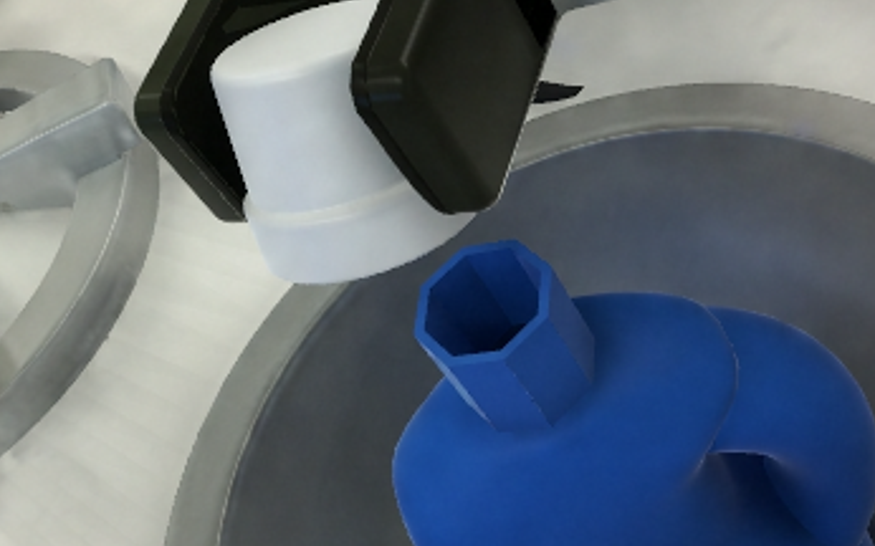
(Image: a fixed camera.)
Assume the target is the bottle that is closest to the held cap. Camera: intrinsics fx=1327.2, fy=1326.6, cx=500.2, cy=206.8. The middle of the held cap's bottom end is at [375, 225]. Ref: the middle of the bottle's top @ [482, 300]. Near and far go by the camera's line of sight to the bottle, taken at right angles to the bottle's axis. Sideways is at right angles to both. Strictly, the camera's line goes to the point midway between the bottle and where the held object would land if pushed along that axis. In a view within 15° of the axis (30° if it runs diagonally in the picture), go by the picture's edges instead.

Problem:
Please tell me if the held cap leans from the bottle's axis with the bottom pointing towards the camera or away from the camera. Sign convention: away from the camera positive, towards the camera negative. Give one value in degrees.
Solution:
-21

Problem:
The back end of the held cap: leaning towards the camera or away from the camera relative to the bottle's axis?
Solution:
Away

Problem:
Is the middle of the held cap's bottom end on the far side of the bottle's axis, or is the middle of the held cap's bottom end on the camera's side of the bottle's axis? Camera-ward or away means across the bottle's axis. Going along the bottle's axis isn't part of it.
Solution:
Camera's side

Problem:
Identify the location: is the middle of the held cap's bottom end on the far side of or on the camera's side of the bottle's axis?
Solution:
Camera's side

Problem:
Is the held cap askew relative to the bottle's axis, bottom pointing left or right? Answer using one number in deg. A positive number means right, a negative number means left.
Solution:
-14

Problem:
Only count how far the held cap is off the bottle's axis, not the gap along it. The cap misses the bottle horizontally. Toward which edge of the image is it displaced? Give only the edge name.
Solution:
left

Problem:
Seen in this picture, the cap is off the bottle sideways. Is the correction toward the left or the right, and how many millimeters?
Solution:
Toward the right, 5.4 mm

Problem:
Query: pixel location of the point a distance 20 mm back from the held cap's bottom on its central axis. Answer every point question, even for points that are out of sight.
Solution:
[315, 59]

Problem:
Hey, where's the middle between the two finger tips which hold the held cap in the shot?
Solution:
[308, 173]

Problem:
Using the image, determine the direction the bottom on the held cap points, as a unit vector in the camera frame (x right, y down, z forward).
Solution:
[0.28, 0.87, 0.41]

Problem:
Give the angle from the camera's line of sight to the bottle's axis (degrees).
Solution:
41 deg

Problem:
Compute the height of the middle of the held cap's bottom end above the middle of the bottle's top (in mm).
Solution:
29.8 mm

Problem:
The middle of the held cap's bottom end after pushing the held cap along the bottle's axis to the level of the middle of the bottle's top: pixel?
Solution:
[474, 362]
